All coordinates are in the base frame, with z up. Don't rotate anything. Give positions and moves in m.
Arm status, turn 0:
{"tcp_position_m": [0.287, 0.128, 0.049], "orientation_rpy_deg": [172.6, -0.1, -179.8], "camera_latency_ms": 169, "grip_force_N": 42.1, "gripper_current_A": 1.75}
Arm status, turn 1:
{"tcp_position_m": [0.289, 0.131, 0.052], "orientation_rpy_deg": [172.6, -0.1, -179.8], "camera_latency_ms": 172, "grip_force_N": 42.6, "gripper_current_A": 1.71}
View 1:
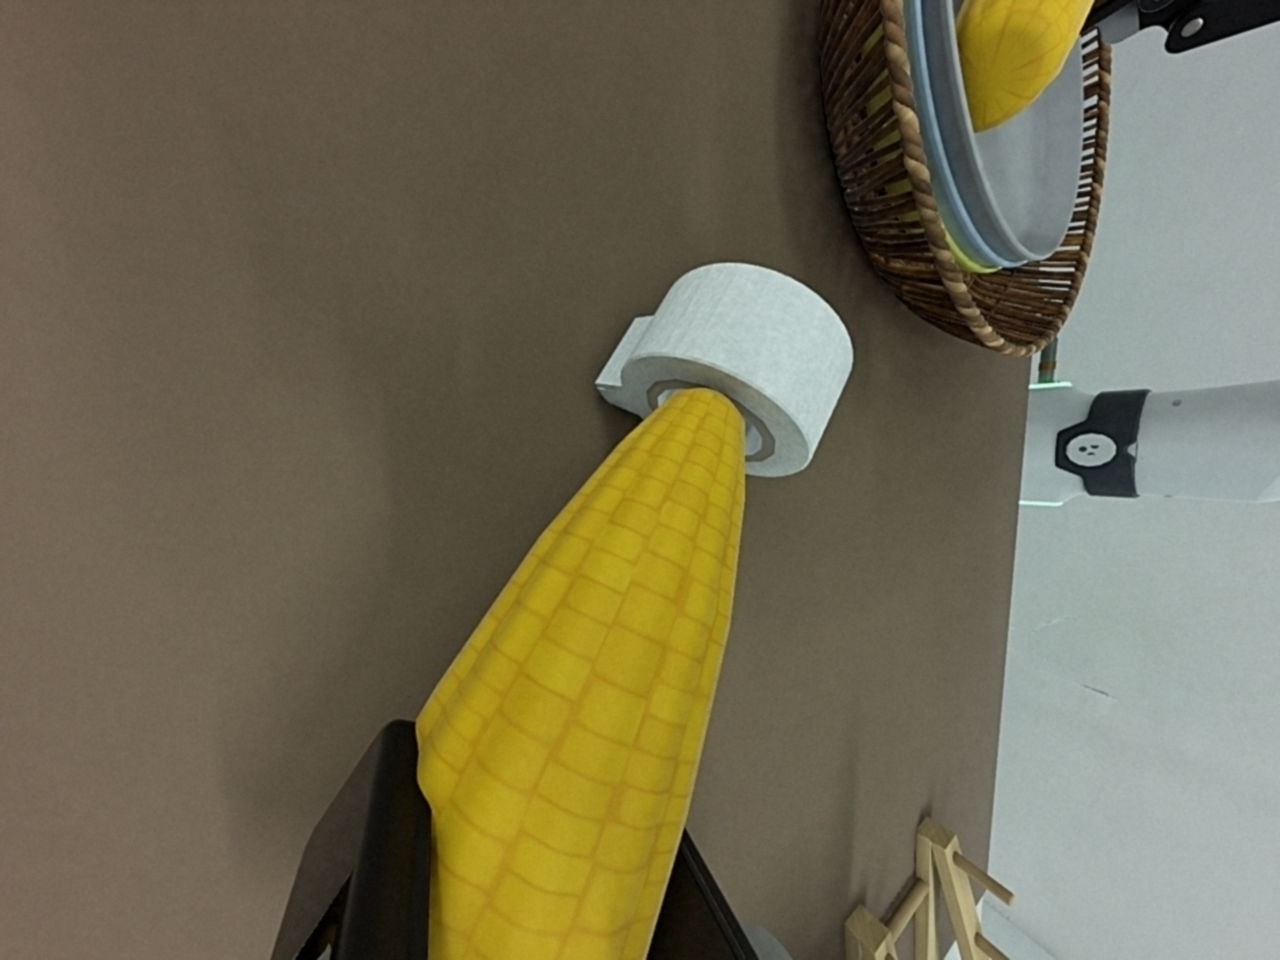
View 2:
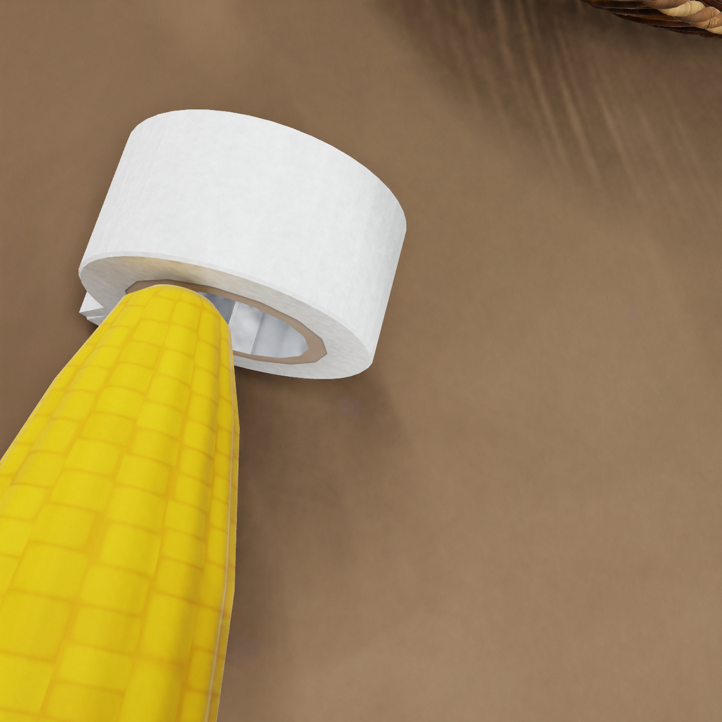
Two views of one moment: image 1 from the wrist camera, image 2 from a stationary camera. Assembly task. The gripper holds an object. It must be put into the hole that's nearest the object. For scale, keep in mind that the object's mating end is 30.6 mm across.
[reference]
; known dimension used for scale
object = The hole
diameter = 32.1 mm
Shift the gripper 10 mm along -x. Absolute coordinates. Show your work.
Now at [0.289, 0.131, 0.052]
Move by [-0.010, 0.000, 0.000]
x: 0.289 - 0.010 = 0.279
y: 0.131 + 0.000 = 0.131
z: 0.052 + 0.000 = 0.052
Final answer: [0.279, 0.131, 0.052]
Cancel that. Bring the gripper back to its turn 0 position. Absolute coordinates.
[0.287, 0.128, 0.049]
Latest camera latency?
172 ms
